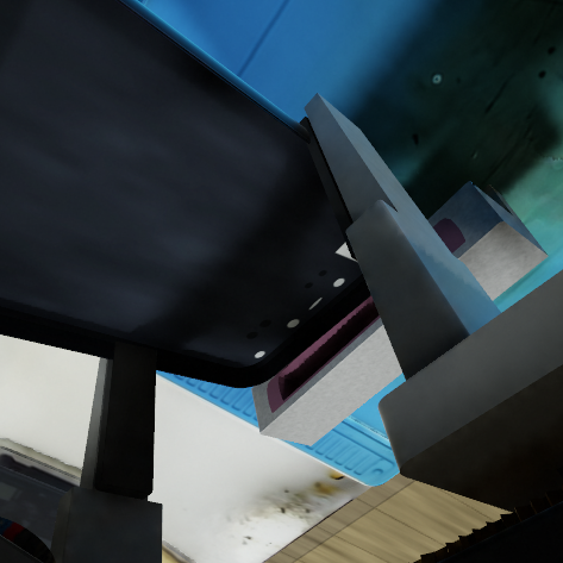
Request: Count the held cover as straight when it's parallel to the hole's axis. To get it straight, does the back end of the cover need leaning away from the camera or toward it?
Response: Away from the camera
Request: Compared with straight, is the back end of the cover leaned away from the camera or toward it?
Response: Toward the camera
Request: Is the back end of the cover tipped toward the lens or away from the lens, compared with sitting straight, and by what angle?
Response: Toward the lens, 8°
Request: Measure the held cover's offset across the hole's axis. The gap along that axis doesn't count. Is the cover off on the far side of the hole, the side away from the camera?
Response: No
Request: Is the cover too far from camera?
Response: No
